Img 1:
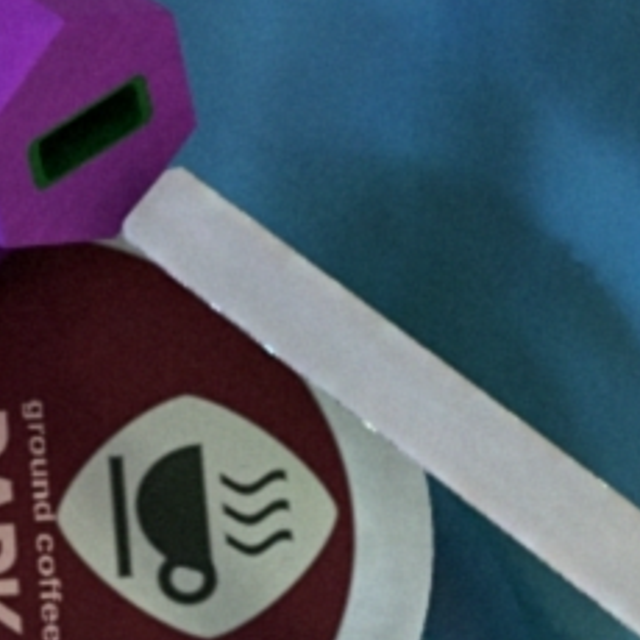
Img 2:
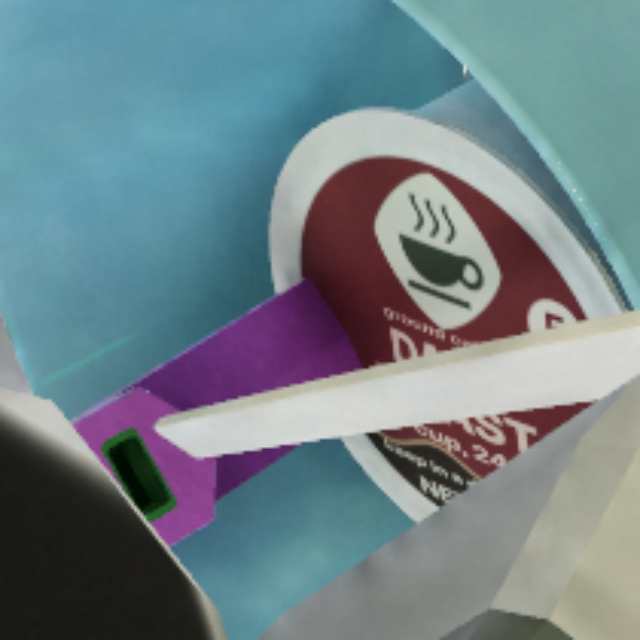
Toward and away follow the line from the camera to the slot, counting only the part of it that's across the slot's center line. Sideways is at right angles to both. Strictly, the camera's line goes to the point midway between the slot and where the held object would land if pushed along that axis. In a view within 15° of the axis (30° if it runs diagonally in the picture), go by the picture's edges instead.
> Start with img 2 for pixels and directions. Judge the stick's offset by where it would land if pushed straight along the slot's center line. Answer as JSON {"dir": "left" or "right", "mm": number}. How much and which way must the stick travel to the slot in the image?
{"dir": "left", "mm": 3}
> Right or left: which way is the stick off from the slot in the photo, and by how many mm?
Right, 3 mm
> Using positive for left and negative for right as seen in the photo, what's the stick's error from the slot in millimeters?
-3 mm
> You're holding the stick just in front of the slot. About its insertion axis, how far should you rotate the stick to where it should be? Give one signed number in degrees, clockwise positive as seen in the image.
+27°
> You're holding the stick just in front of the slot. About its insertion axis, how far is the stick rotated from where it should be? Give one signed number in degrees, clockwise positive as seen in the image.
-27°
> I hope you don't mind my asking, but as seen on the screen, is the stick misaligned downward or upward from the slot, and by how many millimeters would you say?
Upward, 3 mm
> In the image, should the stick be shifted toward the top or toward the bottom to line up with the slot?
Toward the bottom
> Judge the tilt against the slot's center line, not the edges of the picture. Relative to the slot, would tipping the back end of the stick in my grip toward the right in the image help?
No
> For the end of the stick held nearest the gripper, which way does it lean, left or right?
right
